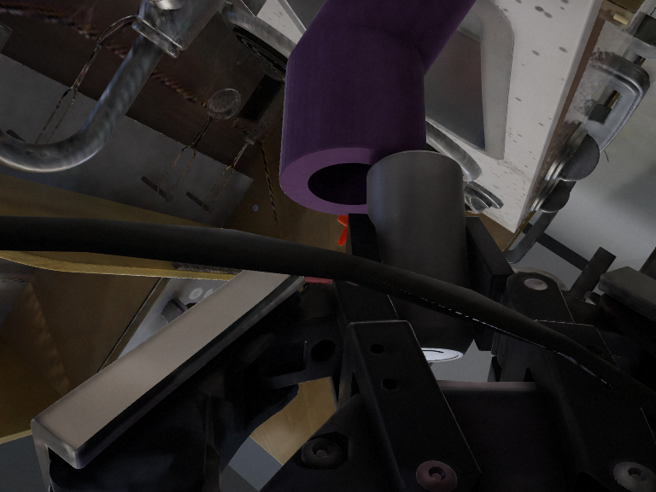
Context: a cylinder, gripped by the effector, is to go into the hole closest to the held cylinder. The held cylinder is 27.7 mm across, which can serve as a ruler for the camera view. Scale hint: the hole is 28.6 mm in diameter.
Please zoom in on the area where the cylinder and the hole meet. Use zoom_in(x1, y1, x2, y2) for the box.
zoom_in(230, 80, 600, 450)
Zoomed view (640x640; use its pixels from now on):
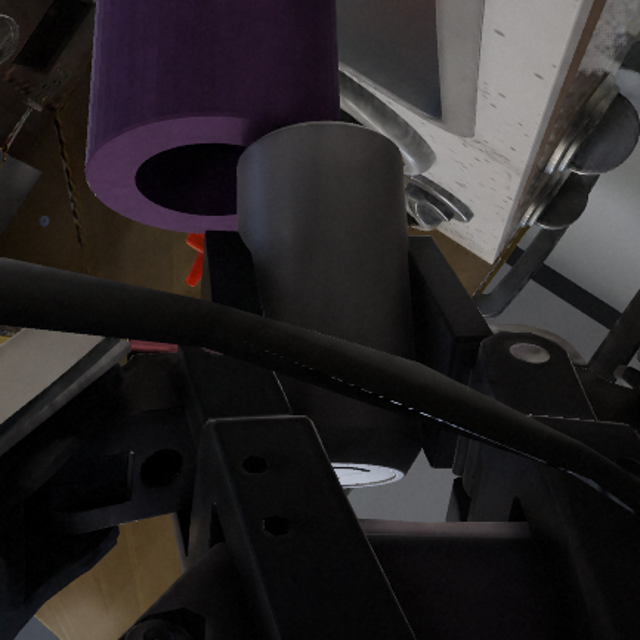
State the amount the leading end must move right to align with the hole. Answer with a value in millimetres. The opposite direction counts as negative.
-18.6
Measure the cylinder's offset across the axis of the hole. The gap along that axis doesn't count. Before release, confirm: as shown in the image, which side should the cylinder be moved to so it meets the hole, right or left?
Left
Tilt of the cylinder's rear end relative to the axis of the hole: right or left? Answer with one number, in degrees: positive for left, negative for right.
0
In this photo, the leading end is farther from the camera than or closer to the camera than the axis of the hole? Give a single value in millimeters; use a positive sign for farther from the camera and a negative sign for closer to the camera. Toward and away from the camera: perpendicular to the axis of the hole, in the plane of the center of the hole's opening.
-11.4
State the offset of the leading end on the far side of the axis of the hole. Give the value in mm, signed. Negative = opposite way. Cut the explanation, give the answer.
-11.4
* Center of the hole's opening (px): (212, 182)
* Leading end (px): (318, 155)
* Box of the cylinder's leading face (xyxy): [239, 115, 399, 190]
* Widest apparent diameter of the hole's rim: 156 px
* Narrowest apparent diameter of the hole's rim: 73 px
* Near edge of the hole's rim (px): (208, 143)
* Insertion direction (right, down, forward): [0.03, -0.93, 0.36]
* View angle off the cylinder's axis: 62°
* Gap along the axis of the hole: 1.3 mm
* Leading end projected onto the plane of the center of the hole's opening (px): (318, 149)
